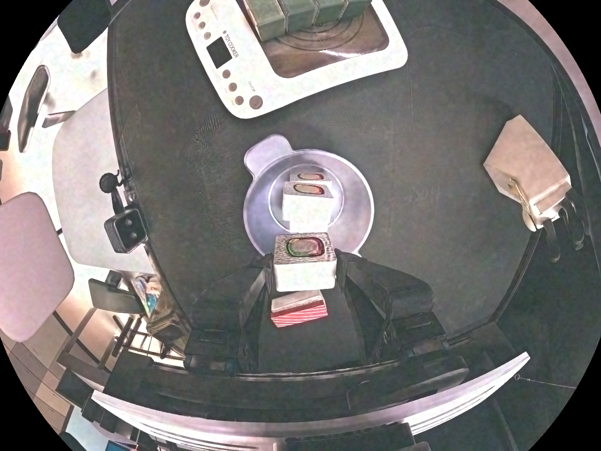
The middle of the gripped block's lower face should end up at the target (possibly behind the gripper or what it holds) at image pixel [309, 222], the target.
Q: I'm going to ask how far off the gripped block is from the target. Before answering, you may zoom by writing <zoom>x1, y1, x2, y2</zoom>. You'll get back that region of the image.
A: <zoom>230, 170, 360, 300</zoom>
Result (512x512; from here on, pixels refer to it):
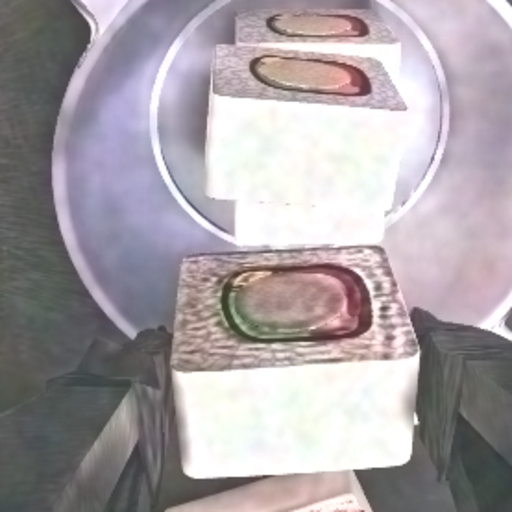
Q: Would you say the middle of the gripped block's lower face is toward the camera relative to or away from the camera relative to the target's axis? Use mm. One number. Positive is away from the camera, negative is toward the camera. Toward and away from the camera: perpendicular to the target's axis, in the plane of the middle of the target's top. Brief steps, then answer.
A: Leading end at (284, 297), target at (312, 206)
Gap along the axis ≈ 48.6 mm
Pushed straight on, it lands at (270, 189)
Its miss has a component of 23.4 px toward the camera
Scale that way ≈ 3.76 px/mm
Offset = 23.4 / 3.76 = 6.2 mm
So: -6.2
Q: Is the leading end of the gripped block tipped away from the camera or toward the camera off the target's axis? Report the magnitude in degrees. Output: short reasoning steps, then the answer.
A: Leading end at (284, 297)
30 mm back along its center line: (297, 394)
If it were straight, that would be at (297, 396)
The difference has a component of 1.5 px toward the camera
At about 4.87 px/mm, that's 1.5 / 4.87 = 0.3 mm
Its tail end leans asin(0.3 / 30) = 1° that way, so its leading end points away from the camera
So: away, 1°
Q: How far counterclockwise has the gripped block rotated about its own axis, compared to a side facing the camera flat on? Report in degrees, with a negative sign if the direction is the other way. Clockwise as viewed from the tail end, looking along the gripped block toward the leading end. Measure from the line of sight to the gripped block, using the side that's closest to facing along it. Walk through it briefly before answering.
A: Across its leading end, its midline runs from (187, 302) to (380, 292)
Square to the camera, that would run from (188, 309) to (380, 284)
So it's rolled about 5° clockwise
So: -5
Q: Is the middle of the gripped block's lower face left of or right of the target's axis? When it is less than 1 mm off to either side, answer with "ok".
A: left
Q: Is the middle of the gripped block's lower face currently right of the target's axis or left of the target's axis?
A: left
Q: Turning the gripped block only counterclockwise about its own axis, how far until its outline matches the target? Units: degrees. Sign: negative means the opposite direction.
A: -1
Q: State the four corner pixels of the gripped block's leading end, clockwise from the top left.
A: (183, 253), (382, 243), (378, 338), (191, 347)
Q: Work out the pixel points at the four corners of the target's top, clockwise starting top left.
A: (236, 166), (388, 164), (383, 243), (237, 247)
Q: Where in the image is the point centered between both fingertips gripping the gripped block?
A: (288, 342)
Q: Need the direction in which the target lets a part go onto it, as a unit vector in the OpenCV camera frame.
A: [-0.06, -0.45, 0.89]
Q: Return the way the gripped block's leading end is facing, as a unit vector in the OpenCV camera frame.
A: [-0.06, -0.44, 0.90]
